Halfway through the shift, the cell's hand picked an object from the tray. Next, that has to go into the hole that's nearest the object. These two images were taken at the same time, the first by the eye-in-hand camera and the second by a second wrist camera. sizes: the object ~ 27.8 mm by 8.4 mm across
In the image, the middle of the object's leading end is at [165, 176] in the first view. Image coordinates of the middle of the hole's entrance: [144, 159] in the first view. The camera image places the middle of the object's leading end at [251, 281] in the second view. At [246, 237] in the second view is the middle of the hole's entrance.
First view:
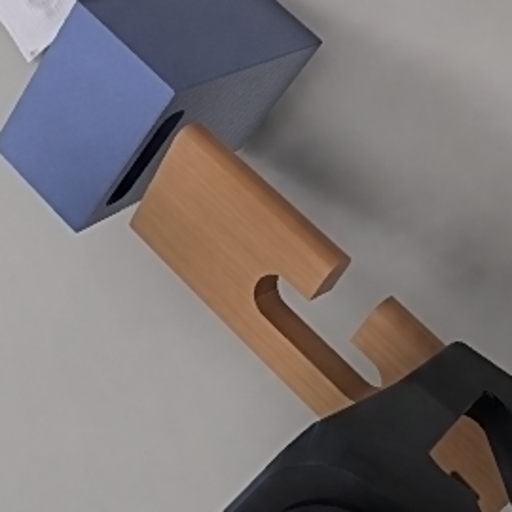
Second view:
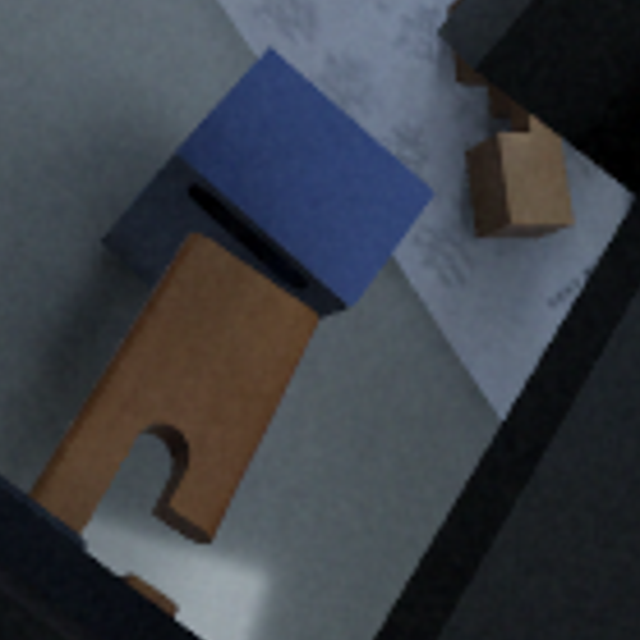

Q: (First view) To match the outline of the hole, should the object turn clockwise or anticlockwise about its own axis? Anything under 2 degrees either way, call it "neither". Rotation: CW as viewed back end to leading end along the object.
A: neither

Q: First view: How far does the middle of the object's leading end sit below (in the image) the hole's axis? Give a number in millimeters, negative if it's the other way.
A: -1

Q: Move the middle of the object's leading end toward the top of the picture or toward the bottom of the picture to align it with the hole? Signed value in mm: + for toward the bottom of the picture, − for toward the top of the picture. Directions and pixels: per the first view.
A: 1

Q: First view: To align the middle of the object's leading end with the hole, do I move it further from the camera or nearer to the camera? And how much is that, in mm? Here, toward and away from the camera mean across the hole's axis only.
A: further, 8 mm

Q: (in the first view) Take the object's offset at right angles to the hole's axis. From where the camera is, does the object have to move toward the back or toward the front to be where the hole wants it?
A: back

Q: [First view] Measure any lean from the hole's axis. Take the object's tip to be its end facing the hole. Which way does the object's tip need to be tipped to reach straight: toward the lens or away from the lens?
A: Toward the lens, by 13°.

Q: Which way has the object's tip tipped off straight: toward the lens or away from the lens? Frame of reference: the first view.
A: Away from the lens, by 13°.

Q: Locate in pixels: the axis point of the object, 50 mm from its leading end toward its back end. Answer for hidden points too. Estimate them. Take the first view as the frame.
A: [342, 346]

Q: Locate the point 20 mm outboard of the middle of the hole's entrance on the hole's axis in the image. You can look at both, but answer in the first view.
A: [209, 223]

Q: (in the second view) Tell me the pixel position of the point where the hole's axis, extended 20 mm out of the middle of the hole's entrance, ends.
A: [179, 321]

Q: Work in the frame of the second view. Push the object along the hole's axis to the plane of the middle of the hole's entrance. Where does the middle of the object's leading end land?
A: [277, 248]

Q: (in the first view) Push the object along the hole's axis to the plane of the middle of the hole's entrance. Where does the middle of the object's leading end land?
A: [138, 150]

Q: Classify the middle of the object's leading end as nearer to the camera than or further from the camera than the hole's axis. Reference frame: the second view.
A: nearer

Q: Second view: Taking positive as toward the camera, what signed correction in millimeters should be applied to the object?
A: -6 mm

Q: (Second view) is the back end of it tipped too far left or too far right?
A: right

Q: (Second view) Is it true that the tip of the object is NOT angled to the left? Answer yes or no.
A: no

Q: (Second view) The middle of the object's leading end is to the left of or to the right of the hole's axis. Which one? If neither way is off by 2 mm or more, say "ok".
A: right

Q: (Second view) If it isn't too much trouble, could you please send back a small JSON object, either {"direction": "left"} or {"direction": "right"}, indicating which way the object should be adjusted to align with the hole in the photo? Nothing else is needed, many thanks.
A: {"direction": "left"}
